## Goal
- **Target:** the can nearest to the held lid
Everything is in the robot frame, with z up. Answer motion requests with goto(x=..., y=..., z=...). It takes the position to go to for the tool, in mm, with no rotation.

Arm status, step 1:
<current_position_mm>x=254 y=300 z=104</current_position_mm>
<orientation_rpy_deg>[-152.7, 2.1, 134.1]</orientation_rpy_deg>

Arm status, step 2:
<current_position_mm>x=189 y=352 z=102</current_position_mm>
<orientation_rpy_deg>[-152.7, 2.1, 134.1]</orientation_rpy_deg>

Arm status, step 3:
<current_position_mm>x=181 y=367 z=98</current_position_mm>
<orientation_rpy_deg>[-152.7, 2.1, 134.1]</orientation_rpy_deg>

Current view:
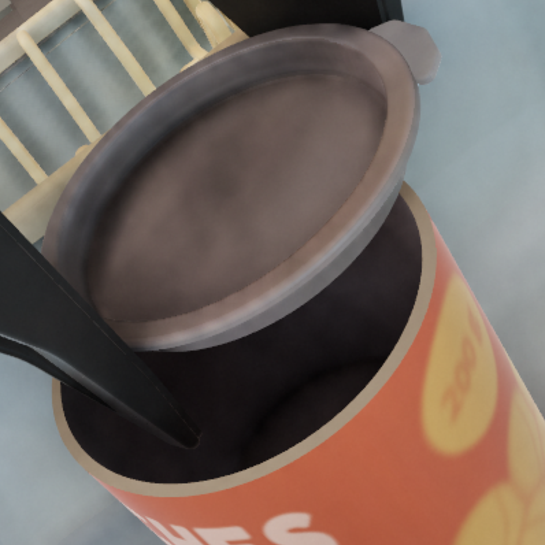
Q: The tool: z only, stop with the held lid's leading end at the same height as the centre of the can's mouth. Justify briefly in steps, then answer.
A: Now at x=181 y=367 z=98
Move by x=0 y=0 z=-3
x: 181 + 0 = 181
y: 367 + 0 = 367
z: 98 - 3 = 95
So: goto(x=181, y=367, z=95)
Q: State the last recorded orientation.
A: [-152.7, 2.1, 134.1]
